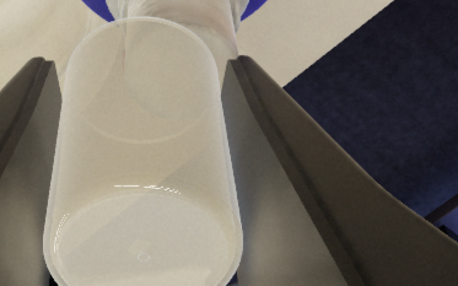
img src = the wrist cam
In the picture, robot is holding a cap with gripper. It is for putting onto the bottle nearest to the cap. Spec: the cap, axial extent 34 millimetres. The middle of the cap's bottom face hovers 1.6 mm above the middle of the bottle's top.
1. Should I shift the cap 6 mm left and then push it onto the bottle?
No. That move goes the wrong way. Move the cap 6 mm right. Then guide it straight on.

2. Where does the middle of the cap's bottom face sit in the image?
[142, 83]

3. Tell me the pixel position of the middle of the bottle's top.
[182, 77]

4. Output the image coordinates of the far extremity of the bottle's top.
[182, 123]

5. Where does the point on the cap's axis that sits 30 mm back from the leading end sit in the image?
[143, 232]

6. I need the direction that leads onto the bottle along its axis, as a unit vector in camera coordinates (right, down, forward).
[-0.03, -0.58, 0.81]

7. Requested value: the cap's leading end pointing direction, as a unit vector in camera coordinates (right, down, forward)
[-0.04, -0.56, 0.83]

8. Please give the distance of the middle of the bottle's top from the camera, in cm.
10.7 cm

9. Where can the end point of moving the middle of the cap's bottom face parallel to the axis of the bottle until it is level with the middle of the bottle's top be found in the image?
[142, 77]
